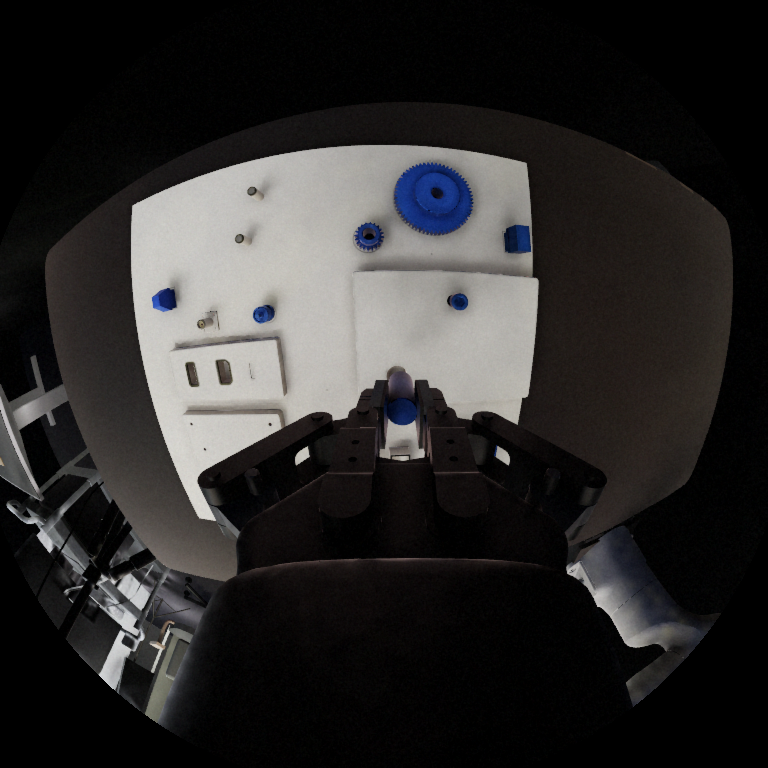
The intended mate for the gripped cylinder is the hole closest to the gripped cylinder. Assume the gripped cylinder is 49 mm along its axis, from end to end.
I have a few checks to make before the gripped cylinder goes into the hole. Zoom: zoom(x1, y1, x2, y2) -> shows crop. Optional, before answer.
zoom(350, 340, 450, 440)
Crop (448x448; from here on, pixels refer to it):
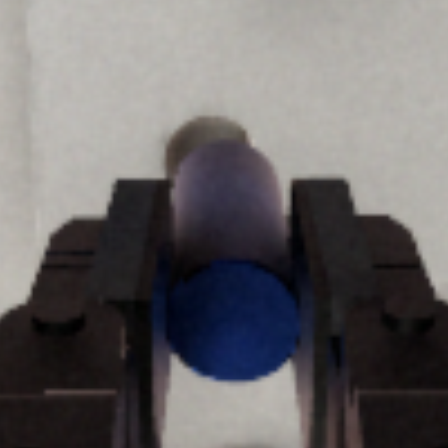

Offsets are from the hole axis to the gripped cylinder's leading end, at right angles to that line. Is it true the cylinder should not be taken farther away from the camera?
No

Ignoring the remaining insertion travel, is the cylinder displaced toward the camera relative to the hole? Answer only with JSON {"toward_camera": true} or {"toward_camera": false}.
{"toward_camera": true}

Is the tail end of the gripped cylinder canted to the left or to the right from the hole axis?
Left

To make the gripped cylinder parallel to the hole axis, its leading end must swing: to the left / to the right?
Left

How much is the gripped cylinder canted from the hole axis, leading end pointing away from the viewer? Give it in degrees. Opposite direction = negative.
2

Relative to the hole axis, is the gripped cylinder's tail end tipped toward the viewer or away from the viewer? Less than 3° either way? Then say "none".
none

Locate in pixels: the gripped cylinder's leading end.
[227, 189]

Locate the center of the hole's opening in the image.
[210, 162]

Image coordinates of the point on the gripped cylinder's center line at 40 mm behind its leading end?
[233, 292]

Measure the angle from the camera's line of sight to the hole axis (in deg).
18°

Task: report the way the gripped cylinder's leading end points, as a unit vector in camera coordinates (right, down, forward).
[0.04, -0.31, 0.95]

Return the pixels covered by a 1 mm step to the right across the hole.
5.7

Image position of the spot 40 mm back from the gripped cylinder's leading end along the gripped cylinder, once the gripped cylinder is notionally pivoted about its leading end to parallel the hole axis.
[259, 297]

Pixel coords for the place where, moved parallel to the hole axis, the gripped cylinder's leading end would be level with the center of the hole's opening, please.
[208, 128]
